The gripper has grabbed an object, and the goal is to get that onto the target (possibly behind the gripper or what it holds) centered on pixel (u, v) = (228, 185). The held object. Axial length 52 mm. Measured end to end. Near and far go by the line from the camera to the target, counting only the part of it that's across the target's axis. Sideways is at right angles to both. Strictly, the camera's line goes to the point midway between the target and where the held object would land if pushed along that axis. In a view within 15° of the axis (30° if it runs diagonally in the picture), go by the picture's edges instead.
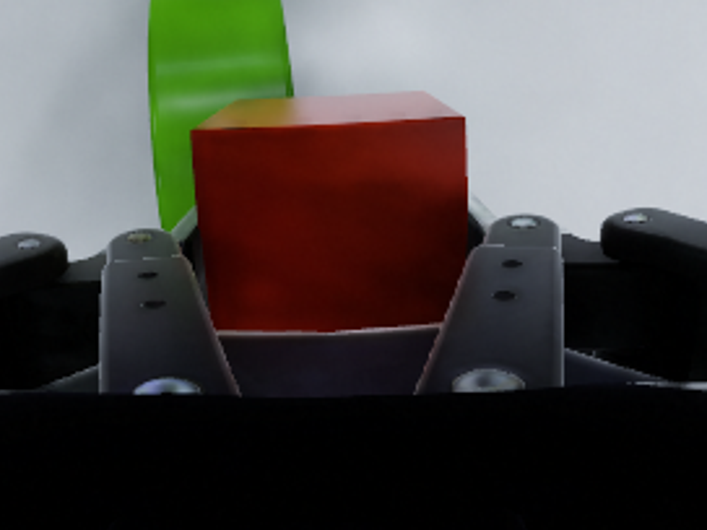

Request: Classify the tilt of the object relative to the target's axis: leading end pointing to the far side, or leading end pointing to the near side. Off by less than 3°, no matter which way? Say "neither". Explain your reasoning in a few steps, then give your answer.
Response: If it were straight, the object would be seen about 18° from end-on
It's seen about 14° from end-on
Its rear end leans 18 - 14 = 4° to the near side, so its leading end points to the far side
Final answer: far side
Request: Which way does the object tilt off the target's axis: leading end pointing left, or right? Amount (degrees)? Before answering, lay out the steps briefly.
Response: Leading end at (334, 188)
50 mm back along its center line: (333, 252)
If it were straight, that would be at (383, 252)
The difference has a component of 46.2 px left
At about 5.28 px/mm, that's 46.2 / 5.28 = 8.8 mm
Its rear end leans asin(8.8 / 50) = 10° that way, so its leading end points right
Final answer: 10° right
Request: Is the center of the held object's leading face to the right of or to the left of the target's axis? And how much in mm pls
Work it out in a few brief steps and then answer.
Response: Leading end at (334, 188), target at (228, 185)
Gap along the axis ≈ 6.5 mm
Pushed straight on, it lands at (329, 182)
Its miss has a component of 94.6 px right
Scale that way ≈ 3.63 px/mm
Offset = 94.6 / 3.63 = 26.1 mm
Final answer: 26.1 mm right
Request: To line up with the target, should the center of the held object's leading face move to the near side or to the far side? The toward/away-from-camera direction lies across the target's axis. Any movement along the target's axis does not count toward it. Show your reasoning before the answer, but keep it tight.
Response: Leading end at (334, 188), target at (228, 185)
Gap along the axis ≈ 6.5 mm
Pushed straight on, it lands at (329, 182)
Its miss has a component of 35.0 px to the far side
Scale that way ≈ 3.5 px/mm
Offset = 35.0 / 3.5 = 10.0 mm
Final answer: near side
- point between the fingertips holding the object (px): (334, 225)
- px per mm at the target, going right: 3.6
